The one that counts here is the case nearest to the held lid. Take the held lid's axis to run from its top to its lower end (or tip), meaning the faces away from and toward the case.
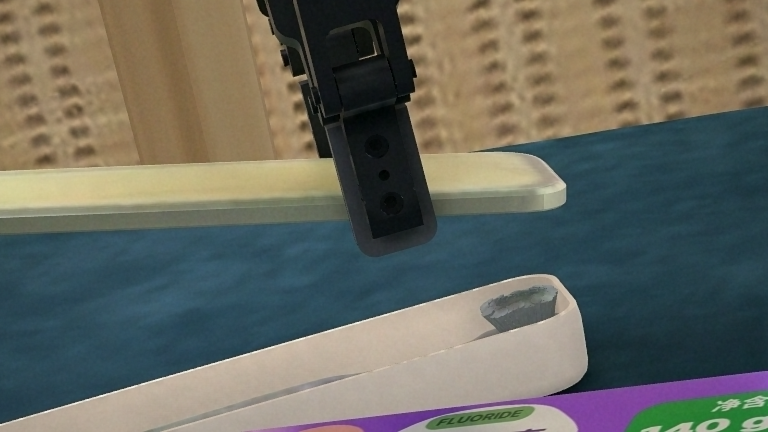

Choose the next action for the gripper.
Tilt the held lid's top 13.7° to the left, pivoting on its lower end. Shift the held lid 4 mm to the left and 2 mm away from the viewer. Then push it straight on.
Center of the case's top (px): (232, 384)
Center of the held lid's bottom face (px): (198, 204)
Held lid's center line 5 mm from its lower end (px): (197, 186)
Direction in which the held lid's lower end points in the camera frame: [0.01, 0.97, 0.23]
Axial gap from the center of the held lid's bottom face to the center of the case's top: 53 mm
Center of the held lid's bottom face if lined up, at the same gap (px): (183, 206)
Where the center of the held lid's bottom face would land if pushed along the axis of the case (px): (247, 382)
